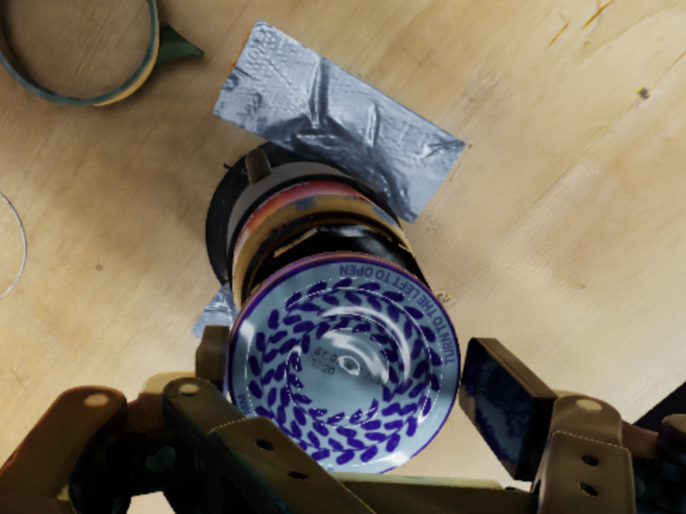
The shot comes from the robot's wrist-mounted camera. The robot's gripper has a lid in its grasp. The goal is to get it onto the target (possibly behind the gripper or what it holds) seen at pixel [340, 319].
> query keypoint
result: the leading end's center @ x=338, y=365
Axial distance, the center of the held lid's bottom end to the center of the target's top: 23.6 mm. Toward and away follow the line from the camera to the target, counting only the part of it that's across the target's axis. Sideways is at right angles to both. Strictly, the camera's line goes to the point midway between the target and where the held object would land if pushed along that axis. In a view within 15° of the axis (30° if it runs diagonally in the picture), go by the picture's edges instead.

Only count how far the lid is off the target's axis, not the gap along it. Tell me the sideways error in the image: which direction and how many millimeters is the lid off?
Left, 6.2 mm

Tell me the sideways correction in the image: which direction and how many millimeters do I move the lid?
Right, 6.2 mm

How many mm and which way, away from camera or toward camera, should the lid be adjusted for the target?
3.7 mm toward the camera.

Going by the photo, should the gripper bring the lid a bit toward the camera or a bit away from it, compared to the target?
A bit toward the camera, 3.7 mm.

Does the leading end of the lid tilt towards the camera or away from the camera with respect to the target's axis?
away

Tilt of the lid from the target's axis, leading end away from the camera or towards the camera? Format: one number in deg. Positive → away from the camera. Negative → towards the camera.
8

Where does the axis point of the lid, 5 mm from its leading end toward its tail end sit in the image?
x=341, y=369

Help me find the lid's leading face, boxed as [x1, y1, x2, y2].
[225, 251, 452, 470]

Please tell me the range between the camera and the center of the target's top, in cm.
18.8 cm

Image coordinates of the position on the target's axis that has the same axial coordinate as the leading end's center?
x=354, y=347

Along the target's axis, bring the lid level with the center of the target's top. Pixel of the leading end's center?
x=327, y=335

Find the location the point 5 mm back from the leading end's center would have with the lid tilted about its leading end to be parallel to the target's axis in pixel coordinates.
x=341, y=372
